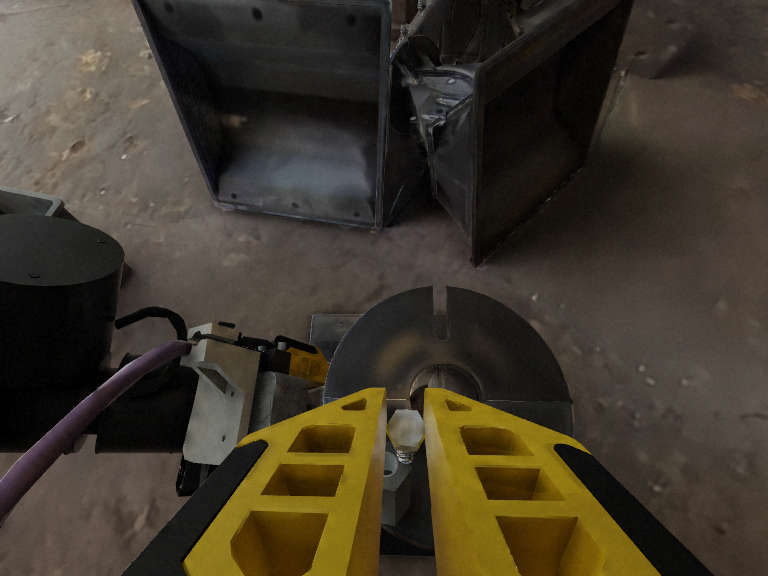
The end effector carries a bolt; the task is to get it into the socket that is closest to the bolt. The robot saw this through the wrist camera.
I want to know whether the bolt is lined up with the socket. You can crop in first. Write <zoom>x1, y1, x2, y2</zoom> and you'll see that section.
<zoom>350, 390, 460, 500</zoom>
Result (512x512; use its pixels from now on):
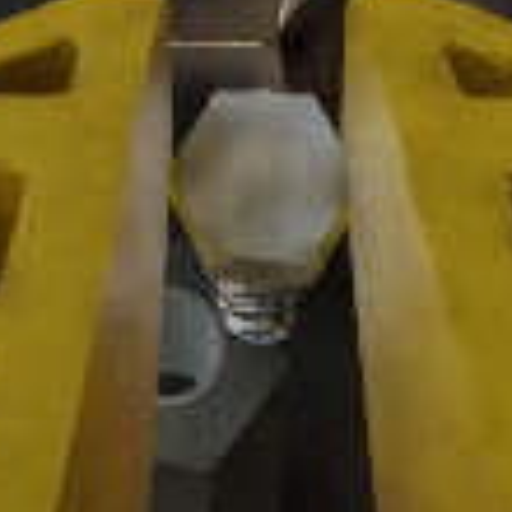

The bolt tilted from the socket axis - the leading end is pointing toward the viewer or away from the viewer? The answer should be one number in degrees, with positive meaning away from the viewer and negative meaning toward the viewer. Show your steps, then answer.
If it were straight, the bolt would be seen about 22° from end-on
It's seen about 16° from end-on
Its back end leans 22 - 16 = 6° toward the viewer, so its leading end points away from the viewer
So: 6

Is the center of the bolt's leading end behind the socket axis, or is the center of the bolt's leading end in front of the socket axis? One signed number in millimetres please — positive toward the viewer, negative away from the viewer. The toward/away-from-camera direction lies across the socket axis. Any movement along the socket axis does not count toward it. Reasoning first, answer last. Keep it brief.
Leading end at (259, 300), socket at (166, 344)
Gap along the axis ≈ 1.2 mm
Pushed straight in, it lands at (259, 307)
Its miss has a component of 38.8 px away from the viewer
Scale that way ≈ 15.07 px/mm
Offset = 38.8 / 15.07 = 2.6 mm
So: -2.6

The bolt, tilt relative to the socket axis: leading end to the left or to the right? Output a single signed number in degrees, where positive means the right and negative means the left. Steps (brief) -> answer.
Leading end at (259, 300)
20 mm back along its center line: (263, 196)
If it were straight, that would be at (266, 165)
The difference has a component of 3.7 px to the left
At about 16.58 px/mm, that's 3.7 / 16.58 = 0.2 mm
Its back end leans asin(0.2 / 20) = 1° that way, so its leading end points to the right
So: 1

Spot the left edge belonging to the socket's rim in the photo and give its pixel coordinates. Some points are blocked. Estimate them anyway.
(117, 343)

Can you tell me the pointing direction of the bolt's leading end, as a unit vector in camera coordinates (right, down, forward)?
[0.04, 0.67, 0.74]

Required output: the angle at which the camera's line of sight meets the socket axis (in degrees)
20 degrees

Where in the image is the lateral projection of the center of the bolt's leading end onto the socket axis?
(166, 337)

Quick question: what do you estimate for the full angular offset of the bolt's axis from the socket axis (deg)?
5 degrees
